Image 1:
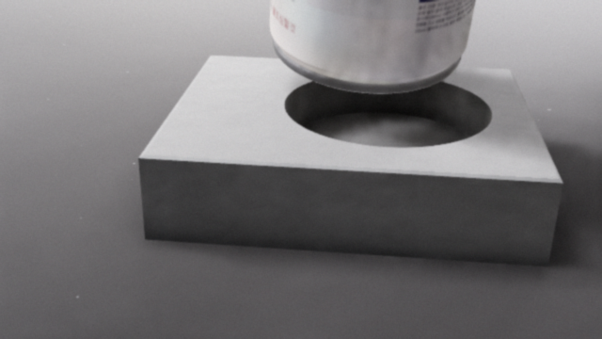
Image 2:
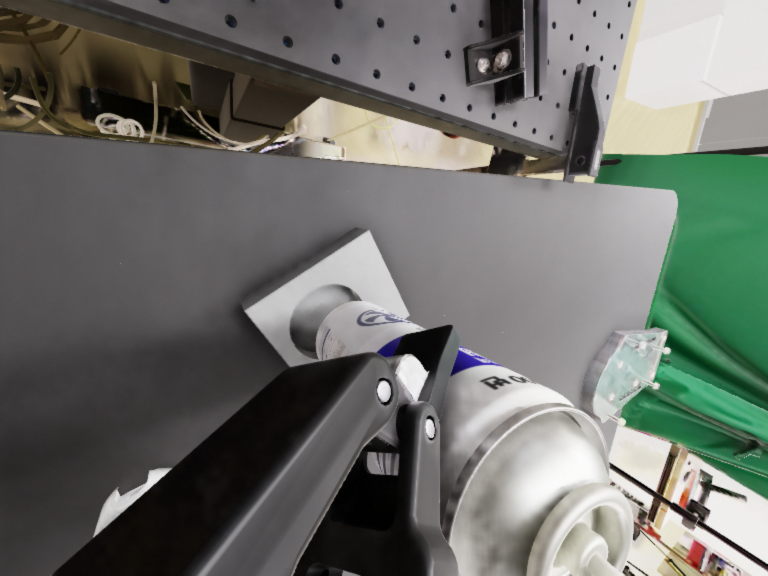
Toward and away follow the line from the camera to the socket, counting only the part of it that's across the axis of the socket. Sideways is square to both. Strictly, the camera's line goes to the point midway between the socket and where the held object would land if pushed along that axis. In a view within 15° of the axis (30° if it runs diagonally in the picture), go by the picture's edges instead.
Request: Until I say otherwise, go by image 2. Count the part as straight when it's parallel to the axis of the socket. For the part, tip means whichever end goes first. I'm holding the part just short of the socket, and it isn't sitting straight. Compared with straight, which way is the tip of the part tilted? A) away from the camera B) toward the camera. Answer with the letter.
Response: A
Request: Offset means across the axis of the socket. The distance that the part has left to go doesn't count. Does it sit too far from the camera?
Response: Yes.
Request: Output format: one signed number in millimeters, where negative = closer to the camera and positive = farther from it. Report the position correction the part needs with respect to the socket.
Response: -17.3
